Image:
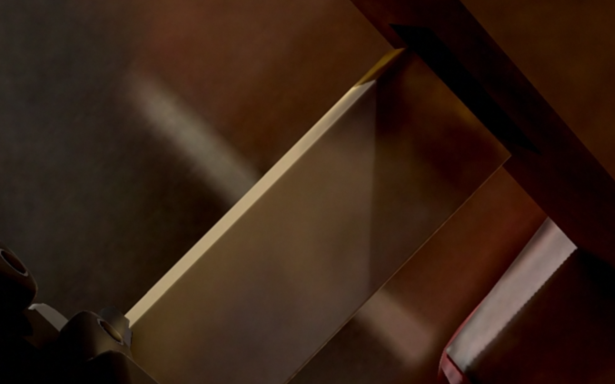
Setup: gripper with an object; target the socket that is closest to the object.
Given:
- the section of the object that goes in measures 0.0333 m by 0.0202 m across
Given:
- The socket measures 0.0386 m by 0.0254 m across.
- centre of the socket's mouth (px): (461, 86)
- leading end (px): (448, 98)
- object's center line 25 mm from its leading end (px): (372, 174)
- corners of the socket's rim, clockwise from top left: (387, 23), (429, 28), (544, 156), (486, 131)
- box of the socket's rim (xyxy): [387, 23, 544, 156]
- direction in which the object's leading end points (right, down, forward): [0.71, -0.70, 0.04]
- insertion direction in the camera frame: [0.70, -0.71, 0.05]
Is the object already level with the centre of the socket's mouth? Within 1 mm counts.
no
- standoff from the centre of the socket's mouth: 3.4 mm
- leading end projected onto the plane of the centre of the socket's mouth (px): (458, 88)
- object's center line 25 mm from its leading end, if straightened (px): (373, 175)
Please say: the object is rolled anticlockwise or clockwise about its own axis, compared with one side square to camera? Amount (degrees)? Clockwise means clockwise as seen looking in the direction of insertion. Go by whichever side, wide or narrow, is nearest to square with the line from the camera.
14° clockwise
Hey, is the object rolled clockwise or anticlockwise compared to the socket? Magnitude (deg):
10° anticlockwise
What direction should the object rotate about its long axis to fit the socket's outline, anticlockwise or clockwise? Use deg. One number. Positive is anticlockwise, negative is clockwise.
-10
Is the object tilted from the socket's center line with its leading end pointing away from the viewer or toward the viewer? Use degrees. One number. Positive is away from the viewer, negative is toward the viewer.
0
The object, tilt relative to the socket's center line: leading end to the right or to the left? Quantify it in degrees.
1° right
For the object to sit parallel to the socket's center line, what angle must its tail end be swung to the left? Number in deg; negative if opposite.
-1
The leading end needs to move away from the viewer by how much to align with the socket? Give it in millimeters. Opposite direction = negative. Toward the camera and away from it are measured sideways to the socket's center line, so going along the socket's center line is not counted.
-4.4
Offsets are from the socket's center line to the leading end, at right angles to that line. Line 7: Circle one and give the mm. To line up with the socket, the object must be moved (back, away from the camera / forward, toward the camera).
Forward, toward the camera, 4.4 mm
